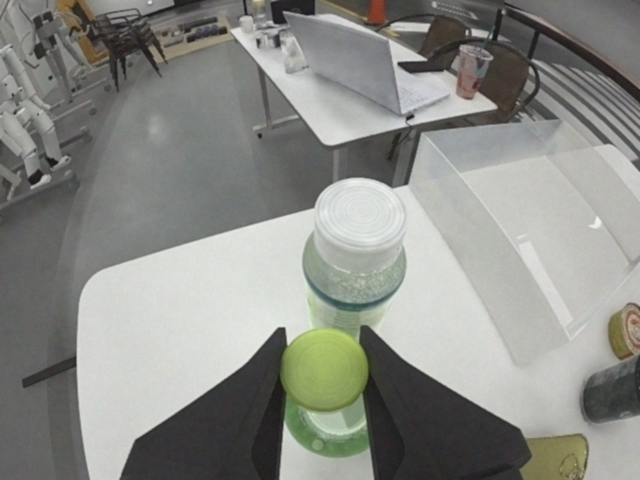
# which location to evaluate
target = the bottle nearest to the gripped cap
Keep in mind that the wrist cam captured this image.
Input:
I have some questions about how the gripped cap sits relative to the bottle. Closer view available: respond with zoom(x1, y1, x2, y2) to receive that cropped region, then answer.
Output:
zoom(210, 290, 390, 470)
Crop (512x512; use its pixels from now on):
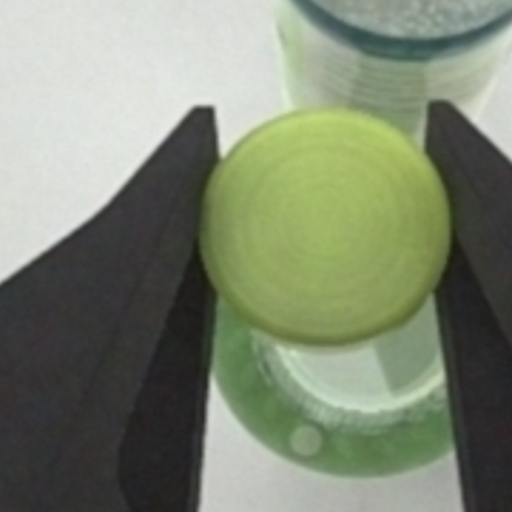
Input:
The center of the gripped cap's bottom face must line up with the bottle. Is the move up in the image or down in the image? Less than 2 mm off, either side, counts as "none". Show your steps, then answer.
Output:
Lower end at (325, 240), bottle at (372, 314)
Gap along the axis ≈ 14.7 mm
Pushed straight on, it lands at (325, 254)
Its miss has a component of 60.4 px up in the image
Scale that way ≈ 6.71 px/mm
Offset = 60.4 / 6.71 = 9.0 mm
So: Down
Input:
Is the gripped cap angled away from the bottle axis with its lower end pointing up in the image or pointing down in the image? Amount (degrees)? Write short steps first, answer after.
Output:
Lower end at (325, 240)
10 mm back along its center line: (324, 224)
If it were straight, that would be at (324, 227)
The difference has a component of 3.0 px up in the image
At about 8.22 px/mm, that's 3.0 / 8.22 = 0.4 mm
Its back end leans asin(0.4 / 10) = 2° that way, so its lower end points down in the image
So: Down, 2 degrees
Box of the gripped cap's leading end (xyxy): [207, 130, 443, 355]
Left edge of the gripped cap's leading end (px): (206, 238)
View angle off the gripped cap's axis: 11 degrees
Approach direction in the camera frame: [0.02, 0.57, 0.82]
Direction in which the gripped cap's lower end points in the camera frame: [0.02, 0.60, 0.80]
